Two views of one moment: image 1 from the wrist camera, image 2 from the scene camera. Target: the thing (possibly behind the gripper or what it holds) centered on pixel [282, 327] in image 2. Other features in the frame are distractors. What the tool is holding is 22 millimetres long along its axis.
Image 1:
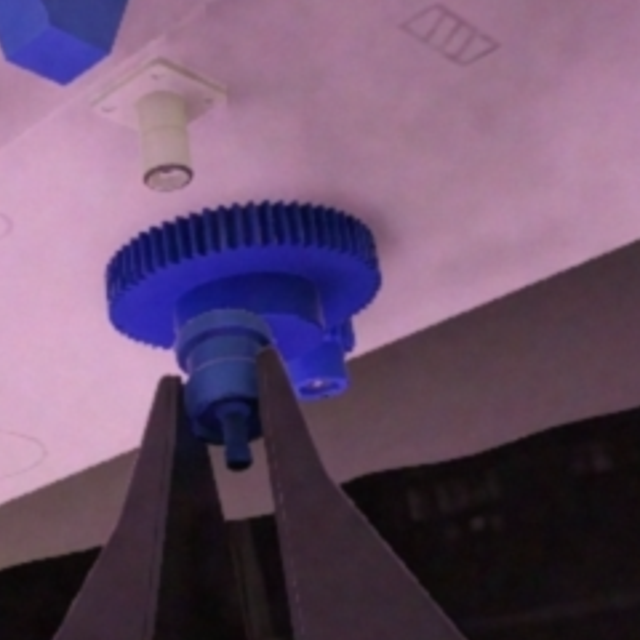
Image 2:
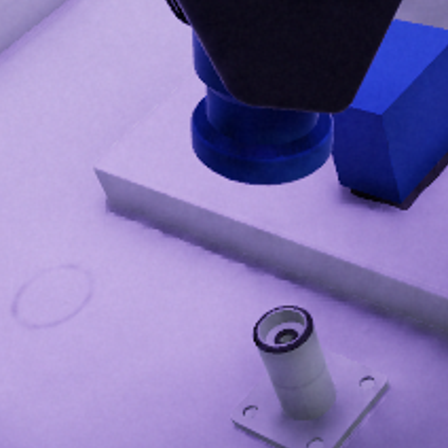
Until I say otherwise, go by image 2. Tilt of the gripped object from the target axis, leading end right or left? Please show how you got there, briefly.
Leading end at (262, 146)
10 mm back along its center line: (263, 56)
If it were straight, that would be at (234, 61)
The difference has a component of 28.7 px right
At about 10.27 px/mm, that's 28.7 / 10.27 = 2.8 mm
Its rear end leans asin(2.8 / 10) = 16° that way, so its leading end points left
Answer: left

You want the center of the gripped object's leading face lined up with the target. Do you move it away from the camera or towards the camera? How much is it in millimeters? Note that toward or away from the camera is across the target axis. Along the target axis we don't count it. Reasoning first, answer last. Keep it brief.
Image 2: leading end at (262, 146), target at (282, 327)
Image 1: leading end at (222, 337), target at (168, 179)
Let g be the gap along the axis, d the offset away from image 2's camera, and s the offset to the right in image 2
s ≈ 4.8 mm
In image 2 it looks 18.4 mm out along the axis: 0.72 g + 0.69 d - 0.02 s = 18.4
In image 1 it looks 5.3 mm across the axis (right is positive): -1.0 d - 0.09 s = 5.3
Solving: g = 31.2 mm, d = -5.7 mm
Answer: 5.7 mm away
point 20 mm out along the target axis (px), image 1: (181, 288)
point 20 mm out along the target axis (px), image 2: (239, 211)
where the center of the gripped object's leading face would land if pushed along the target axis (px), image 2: (327, 344)
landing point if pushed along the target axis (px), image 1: (199, 160)
